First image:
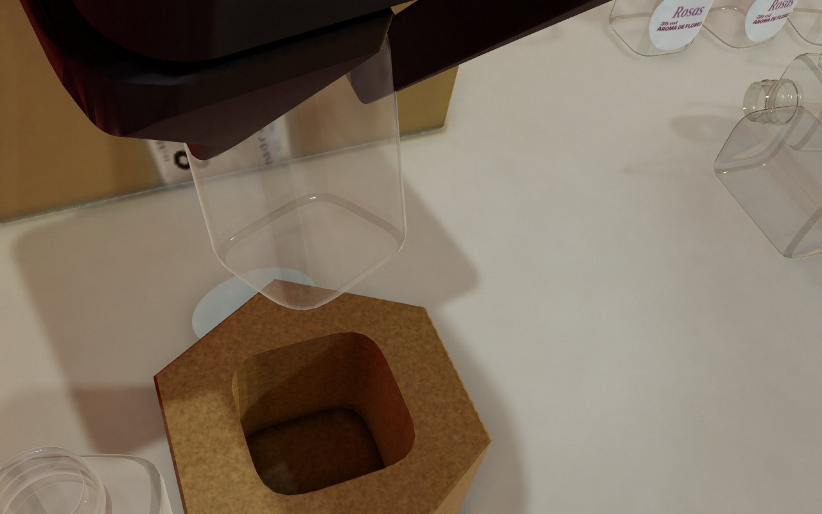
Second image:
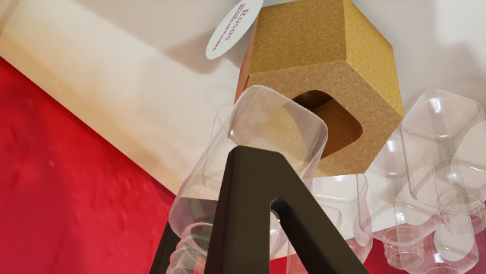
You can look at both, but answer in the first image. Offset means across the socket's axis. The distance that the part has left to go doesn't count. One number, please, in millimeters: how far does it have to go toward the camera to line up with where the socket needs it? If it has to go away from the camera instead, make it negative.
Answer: +21.0 mm
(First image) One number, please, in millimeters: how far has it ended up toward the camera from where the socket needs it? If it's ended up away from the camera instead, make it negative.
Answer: -21.0 mm
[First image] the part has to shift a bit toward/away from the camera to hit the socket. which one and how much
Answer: toward, 21.0 mm
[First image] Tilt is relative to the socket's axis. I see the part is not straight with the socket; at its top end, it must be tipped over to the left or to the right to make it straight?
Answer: It must be tipped to the right.
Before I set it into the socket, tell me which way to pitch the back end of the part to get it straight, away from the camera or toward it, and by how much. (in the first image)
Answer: Toward the camera by 11°
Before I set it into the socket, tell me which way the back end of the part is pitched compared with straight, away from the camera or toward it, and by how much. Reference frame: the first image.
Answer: Away from the camera by 11°
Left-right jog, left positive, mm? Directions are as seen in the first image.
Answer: -4.0 mm
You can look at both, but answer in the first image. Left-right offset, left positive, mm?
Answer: 4.0 mm
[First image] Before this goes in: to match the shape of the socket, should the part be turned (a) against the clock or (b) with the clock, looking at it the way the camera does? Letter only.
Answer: b
